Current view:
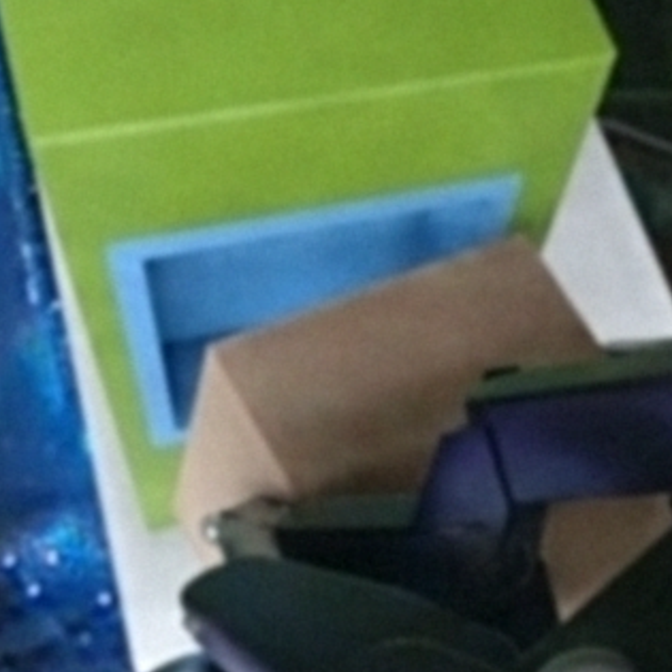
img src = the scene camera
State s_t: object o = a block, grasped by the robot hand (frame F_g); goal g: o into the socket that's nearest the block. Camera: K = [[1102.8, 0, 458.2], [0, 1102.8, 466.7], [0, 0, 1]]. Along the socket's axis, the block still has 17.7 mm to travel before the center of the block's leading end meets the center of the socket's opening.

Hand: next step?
Swing the block's rear end 13.1 degrees to the left and 6.9 degrees toward the viewer, pivoting on its leading end. Twist it 9.1 degrees anticlockwise, as seen from its rear end. Shift the block 12.7 mm away from the viewer. Then guide it straight in.

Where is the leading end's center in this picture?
(335, 377)

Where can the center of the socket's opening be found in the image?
(317, 326)

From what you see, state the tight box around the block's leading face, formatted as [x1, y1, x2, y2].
[170, 227, 524, 508]

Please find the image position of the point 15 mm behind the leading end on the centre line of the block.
(379, 449)

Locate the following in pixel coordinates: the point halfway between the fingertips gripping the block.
(420, 472)

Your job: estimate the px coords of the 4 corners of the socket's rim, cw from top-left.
(141, 259), (490, 197), (442, 373), (175, 431)

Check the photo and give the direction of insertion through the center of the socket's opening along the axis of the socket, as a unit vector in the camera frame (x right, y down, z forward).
[-0.31, -0.89, 0.35]

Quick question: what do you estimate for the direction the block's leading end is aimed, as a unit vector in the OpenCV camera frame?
[-0.52, -0.83, 0.21]

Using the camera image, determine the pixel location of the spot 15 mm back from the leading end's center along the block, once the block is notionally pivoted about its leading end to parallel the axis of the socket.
(359, 454)

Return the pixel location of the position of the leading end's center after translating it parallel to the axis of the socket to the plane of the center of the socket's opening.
(308, 291)
